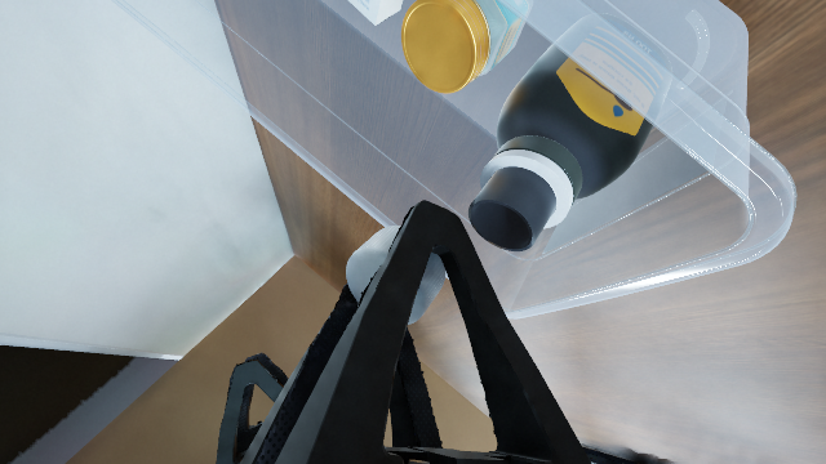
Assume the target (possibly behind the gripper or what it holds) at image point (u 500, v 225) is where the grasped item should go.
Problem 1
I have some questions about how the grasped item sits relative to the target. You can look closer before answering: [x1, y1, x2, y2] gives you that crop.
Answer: [330, 100, 560, 330]
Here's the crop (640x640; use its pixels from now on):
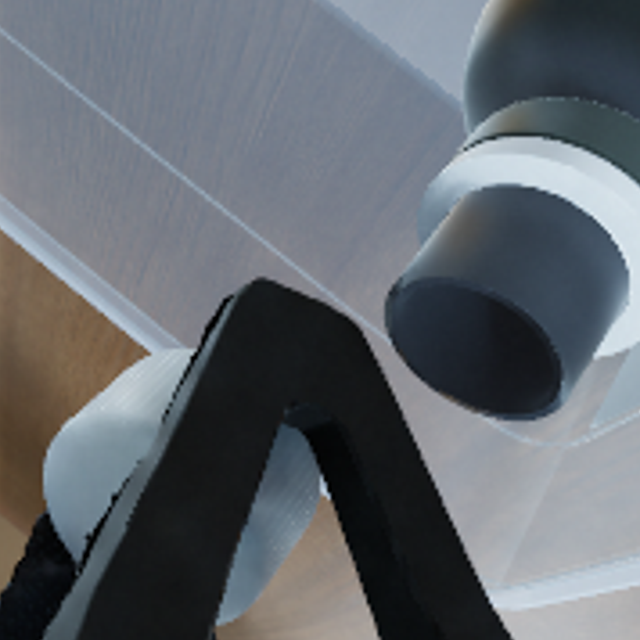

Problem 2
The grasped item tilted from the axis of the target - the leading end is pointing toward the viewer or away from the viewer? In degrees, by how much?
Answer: 23° away

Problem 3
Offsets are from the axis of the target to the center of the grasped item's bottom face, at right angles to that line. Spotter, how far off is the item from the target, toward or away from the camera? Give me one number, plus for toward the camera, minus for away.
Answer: -25.4 mm

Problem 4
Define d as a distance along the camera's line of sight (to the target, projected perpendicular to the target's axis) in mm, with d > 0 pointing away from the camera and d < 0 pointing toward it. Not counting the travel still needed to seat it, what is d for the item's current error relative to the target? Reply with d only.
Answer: 25.4

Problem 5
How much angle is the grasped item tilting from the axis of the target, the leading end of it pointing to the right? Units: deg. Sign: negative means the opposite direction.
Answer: 0

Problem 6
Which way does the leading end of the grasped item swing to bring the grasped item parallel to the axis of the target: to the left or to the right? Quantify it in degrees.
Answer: 0°

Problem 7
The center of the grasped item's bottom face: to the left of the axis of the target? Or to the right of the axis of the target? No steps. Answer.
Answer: left

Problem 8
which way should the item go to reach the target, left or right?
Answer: right

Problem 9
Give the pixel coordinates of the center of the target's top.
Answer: (472, 349)

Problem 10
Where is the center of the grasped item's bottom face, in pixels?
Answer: (212, 453)

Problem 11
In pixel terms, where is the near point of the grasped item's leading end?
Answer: (262, 377)

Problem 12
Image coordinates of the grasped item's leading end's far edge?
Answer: (169, 518)

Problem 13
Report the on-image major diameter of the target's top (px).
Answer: 210

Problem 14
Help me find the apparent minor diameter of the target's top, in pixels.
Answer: 125

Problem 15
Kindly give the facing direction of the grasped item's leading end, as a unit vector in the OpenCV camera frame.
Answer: [0.46, -0.46, 0.76]

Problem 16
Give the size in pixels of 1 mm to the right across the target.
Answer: 9.4

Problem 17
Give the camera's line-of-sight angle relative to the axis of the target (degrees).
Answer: 53

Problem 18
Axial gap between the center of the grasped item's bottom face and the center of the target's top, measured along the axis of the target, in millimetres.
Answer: 18.2 mm

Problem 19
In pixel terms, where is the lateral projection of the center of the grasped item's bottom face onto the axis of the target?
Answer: (388, 471)

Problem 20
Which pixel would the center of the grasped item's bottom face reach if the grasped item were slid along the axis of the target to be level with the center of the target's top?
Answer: (291, 357)

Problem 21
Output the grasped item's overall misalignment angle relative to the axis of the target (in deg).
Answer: 23
